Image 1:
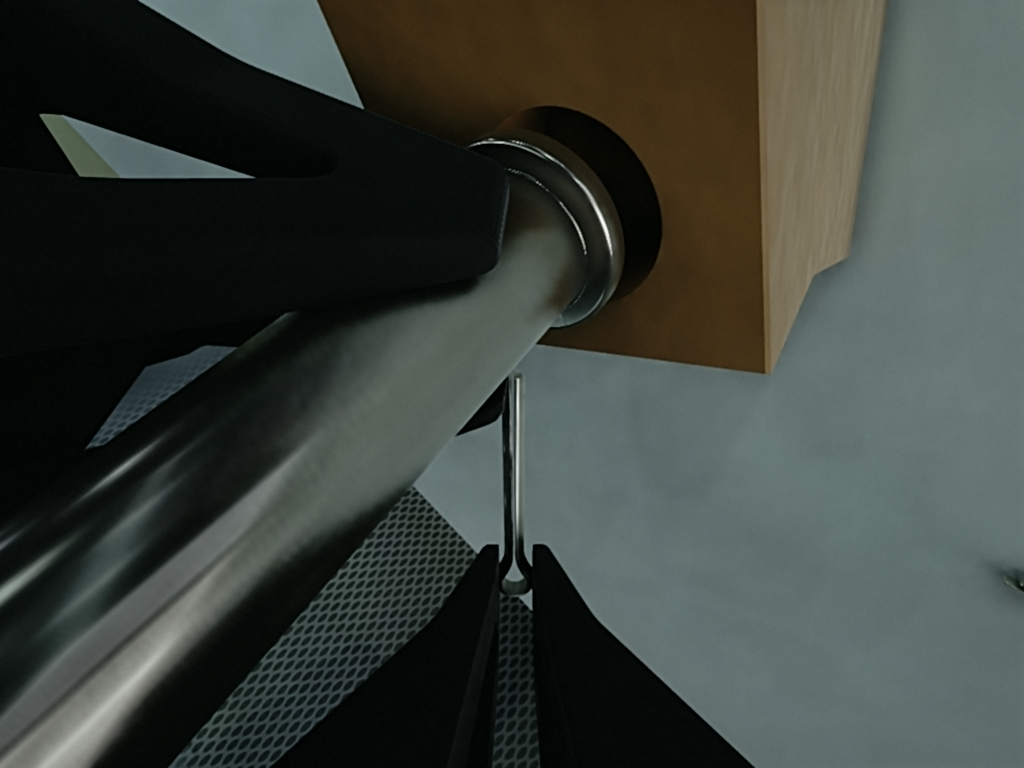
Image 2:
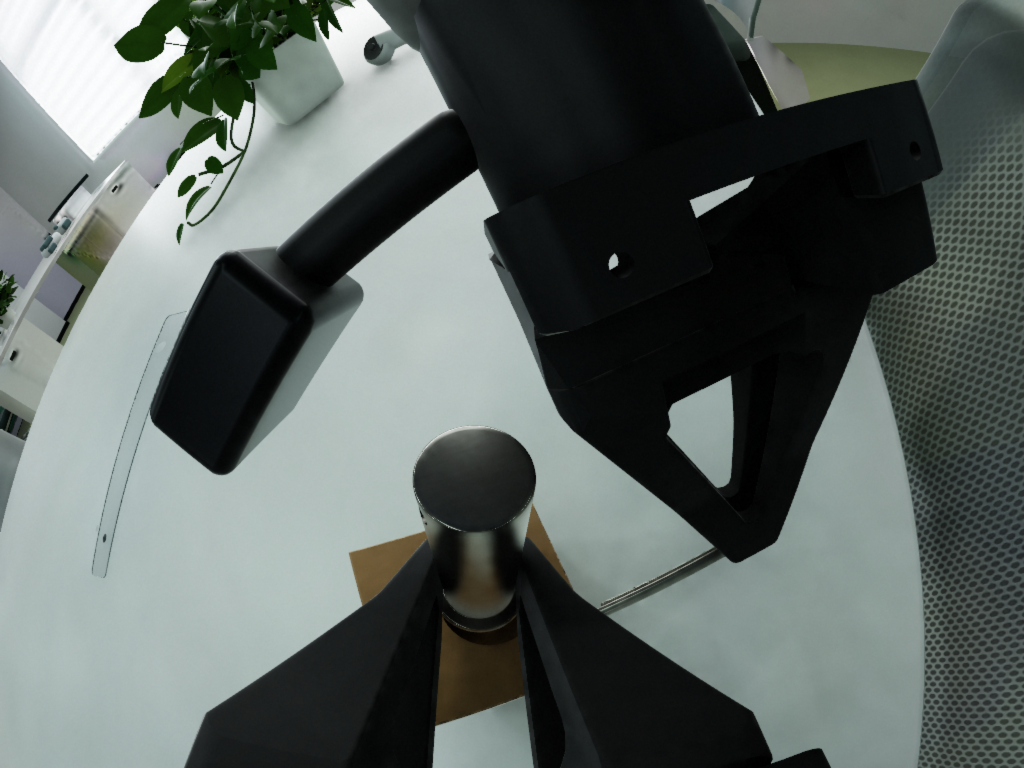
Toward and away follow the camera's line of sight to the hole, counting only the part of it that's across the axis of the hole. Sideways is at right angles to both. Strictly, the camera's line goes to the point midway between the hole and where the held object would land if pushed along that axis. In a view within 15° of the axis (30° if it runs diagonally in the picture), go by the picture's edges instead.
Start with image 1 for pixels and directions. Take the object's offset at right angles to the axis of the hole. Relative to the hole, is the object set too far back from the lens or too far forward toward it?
Too far forward toward the lens, 2.3 mm.
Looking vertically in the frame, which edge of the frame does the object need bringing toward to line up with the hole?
The bottom edge
